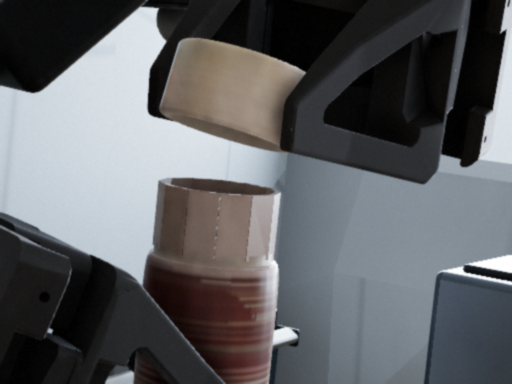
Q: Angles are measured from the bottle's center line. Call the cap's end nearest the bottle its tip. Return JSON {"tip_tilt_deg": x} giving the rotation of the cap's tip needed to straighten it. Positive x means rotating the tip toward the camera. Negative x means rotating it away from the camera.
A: {"tip_tilt_deg": -9}

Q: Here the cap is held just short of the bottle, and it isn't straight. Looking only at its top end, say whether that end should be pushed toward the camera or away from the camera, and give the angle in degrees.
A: Toward the camera, 9°

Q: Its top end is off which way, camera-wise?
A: Away from the camera.

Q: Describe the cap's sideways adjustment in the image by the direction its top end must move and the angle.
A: Left, 12°
